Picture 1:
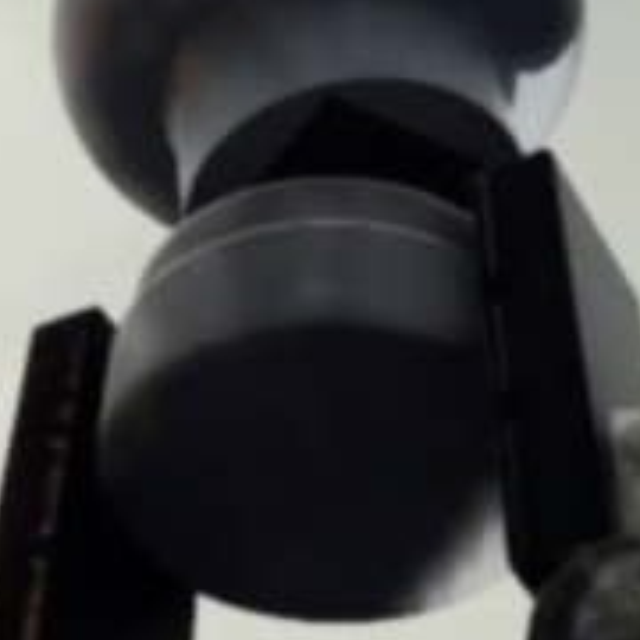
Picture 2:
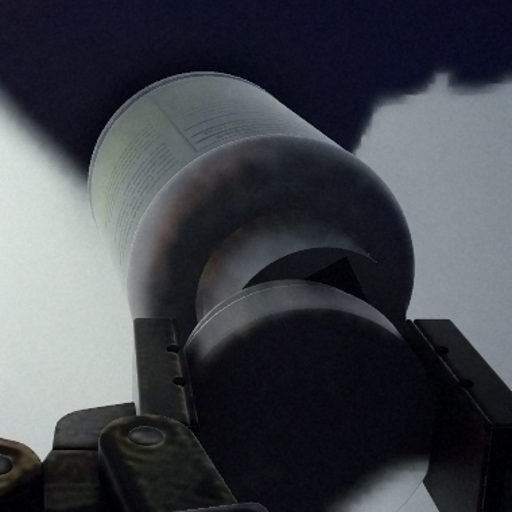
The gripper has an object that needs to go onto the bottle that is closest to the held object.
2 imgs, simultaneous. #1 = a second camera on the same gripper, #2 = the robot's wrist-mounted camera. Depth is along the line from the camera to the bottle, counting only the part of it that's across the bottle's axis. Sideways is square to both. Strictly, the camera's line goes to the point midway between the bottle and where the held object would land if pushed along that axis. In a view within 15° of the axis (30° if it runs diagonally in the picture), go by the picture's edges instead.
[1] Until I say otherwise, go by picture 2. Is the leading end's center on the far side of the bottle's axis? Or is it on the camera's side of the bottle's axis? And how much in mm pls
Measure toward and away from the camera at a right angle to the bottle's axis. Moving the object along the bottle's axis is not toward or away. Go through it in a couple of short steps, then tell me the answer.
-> Picture 2: leading end at x=286, y=383, bottle at x=315, y=335
Picture 1: leading end at x=332, y=324, bottle at x=357, y=214
Let g be the gap along the axis, d the offset away from picture 2's camera, and s the offset to the right in picture 2
s ≈ -8.4 mm
In picture 2 it looks 3.5 mm out along the axis: 0.53 g + 0.85 d + 0.04 s = 3.5
In picture 1 it looks -4.3 mm across the axis (right is positive): 0.79 d + 0.61 s = -4.3
Solving: g = 5.6 mm, d = 1.0 mm
Final answer: 1.0 mm to the far side
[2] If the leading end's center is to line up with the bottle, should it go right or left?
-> Right
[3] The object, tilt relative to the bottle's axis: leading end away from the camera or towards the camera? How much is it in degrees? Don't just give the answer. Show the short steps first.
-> If it were straight, the object would be seen about 33° from end-on
It's seen about 27° from end-on
Its tail end leans 33 - 27 = 6° towards the camera, so its leading end points away from the camera
Final answer: 6° away
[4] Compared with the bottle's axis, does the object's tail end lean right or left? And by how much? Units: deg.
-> 4° left
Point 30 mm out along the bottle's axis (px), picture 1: x=417, y=498
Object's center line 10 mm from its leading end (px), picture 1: x=332, y=416
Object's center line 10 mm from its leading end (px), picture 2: x=298, y=412
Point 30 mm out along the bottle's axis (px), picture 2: x=385, y=429
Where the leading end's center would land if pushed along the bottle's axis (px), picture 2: x=276, y=368
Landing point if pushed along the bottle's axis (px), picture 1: x=324, y=279
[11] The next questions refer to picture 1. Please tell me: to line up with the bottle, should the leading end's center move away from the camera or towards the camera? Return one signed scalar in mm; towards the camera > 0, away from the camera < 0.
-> +7.4
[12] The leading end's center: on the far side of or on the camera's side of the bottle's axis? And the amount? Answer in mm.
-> 7.4 mm to the far side
